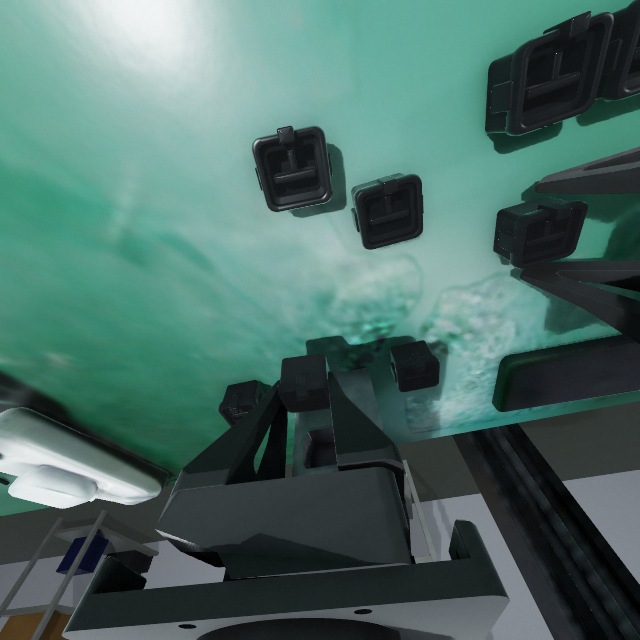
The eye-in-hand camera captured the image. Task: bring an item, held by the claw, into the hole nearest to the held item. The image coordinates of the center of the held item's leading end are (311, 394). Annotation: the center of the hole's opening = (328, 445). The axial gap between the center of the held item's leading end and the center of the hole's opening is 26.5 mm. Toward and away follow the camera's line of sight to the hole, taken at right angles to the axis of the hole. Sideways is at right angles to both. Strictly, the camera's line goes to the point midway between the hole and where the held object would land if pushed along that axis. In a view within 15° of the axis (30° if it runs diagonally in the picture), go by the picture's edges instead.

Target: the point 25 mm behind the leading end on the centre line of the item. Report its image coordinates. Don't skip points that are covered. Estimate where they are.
(303, 375)
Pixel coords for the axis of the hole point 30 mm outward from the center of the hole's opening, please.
(316, 418)
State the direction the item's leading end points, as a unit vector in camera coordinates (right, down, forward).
[0.17, 0.66, 0.73]
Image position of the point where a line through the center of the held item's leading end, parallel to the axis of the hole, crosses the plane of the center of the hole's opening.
(321, 417)
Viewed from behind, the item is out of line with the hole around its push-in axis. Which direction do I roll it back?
Counterclockwise
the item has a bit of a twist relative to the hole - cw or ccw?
cw
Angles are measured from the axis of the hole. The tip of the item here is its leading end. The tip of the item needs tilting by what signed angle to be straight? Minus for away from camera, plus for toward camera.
+13°
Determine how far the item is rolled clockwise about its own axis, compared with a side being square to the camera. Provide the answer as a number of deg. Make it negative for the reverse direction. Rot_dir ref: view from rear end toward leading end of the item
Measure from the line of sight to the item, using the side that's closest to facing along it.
21
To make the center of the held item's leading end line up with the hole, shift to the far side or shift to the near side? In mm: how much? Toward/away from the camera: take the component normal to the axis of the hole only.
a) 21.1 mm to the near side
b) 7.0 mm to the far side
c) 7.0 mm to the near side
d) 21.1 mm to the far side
a
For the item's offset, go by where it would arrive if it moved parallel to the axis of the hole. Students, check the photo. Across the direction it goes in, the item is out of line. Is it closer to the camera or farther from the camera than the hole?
Farther
